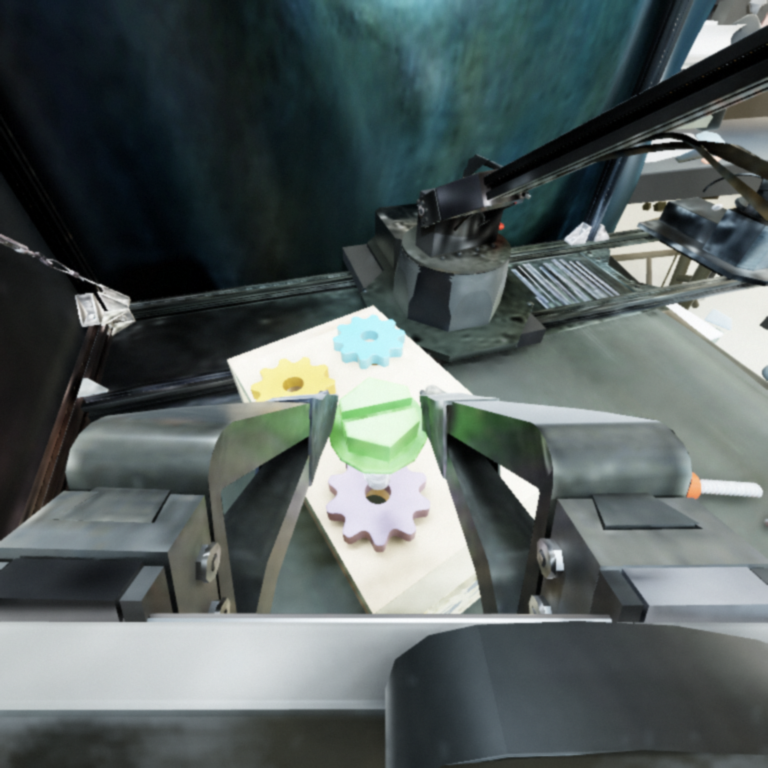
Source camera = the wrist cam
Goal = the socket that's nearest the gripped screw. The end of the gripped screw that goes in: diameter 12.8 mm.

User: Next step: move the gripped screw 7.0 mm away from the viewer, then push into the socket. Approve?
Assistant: No. Tilt the gripped screw's top 9° away from the viewer, pivoting on its leading end. Then make that move, and guide it straight in.
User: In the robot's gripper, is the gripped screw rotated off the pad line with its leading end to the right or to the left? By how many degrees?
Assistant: Left, 1°
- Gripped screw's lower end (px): [378, 478]
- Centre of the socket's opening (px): [377, 491]
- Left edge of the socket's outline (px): [364, 491]
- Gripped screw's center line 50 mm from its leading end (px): [380, 424]
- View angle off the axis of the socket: 28°
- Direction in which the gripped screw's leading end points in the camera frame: [-0.03, 0.57, 0.82]
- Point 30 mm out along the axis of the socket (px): [377, 459]
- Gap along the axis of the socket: 25.0 mm
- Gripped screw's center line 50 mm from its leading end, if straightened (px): [378, 406]
